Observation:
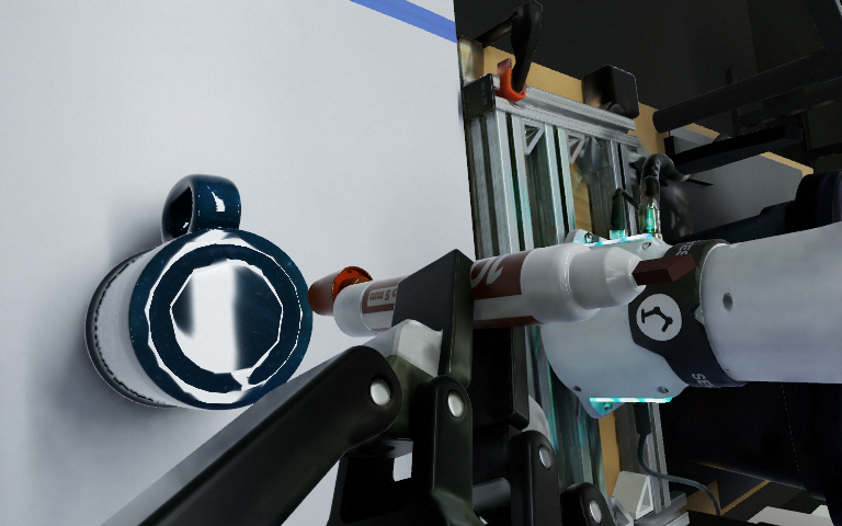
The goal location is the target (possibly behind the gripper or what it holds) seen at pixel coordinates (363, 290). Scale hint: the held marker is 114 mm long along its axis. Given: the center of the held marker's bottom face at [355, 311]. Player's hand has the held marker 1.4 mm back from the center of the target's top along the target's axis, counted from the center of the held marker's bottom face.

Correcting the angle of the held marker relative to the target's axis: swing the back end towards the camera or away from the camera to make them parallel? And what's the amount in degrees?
Away, 1°

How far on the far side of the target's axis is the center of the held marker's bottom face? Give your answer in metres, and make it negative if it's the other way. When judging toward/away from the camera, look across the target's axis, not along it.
-0.0053

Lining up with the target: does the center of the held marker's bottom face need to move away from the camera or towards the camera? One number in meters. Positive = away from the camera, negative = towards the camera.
0.0053
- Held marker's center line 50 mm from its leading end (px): [453, 298]
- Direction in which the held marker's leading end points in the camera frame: [-0.63, 0.14, 0.77]
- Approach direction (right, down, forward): [-0.64, 0.14, 0.76]

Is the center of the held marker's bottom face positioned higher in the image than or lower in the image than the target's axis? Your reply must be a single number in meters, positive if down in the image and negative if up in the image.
0.0066

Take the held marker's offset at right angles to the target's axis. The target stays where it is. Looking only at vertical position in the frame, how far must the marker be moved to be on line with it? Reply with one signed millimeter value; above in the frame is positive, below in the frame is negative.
+6.6 mm
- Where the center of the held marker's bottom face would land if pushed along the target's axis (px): [353, 311]
